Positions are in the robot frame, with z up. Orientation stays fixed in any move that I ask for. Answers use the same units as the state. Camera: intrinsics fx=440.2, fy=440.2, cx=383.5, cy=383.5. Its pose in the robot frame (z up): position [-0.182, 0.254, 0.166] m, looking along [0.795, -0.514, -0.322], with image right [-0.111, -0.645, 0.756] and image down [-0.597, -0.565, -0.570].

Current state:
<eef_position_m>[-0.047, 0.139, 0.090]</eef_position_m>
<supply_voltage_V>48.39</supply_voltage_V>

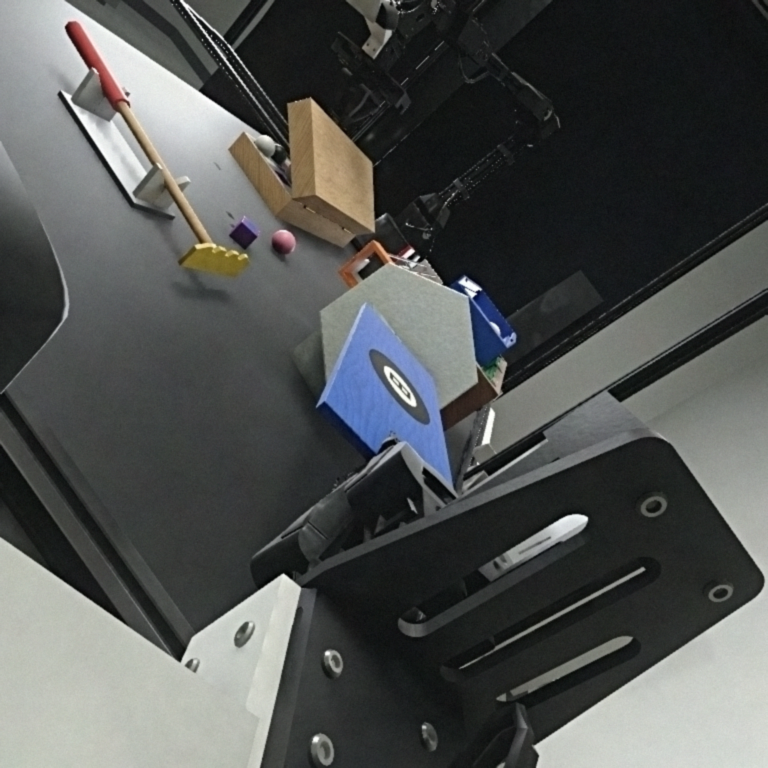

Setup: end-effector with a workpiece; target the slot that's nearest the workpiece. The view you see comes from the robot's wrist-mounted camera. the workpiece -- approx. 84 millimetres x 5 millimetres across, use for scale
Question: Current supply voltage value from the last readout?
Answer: 48.39 V
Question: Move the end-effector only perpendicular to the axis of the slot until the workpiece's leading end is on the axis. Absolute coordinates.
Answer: [-0.047, 0.139, 0.090]
